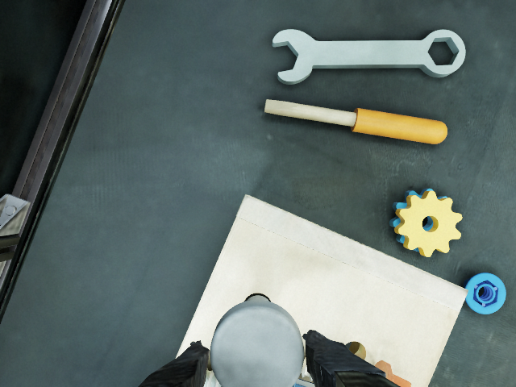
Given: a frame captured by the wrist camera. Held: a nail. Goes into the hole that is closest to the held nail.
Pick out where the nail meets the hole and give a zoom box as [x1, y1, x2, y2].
[210, 260, 310, 360]
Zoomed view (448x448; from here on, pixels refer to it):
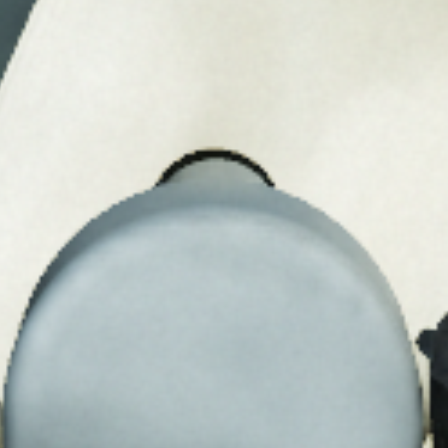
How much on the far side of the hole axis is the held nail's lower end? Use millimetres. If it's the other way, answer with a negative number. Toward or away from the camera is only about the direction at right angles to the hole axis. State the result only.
-1.6
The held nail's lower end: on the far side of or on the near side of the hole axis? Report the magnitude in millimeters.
Near side, 1.6 mm
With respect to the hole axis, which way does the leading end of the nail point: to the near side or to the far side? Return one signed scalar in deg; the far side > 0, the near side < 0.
2
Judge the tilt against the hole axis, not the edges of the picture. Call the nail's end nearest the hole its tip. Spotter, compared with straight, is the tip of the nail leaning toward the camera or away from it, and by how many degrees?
Away from the camera, 2°
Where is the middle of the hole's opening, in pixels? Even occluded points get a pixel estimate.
[214, 215]
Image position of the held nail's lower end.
[215, 222]
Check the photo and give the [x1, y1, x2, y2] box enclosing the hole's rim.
[147, 148, 281, 281]
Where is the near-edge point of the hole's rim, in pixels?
[213, 148]
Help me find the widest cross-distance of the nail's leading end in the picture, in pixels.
129 px
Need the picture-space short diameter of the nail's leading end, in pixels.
127 px
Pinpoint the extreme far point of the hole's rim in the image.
[215, 282]
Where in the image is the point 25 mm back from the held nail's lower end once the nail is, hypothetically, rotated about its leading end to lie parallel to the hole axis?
[217, 306]
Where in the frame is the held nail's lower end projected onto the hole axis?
[214, 237]
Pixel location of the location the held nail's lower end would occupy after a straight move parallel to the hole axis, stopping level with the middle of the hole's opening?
[215, 200]
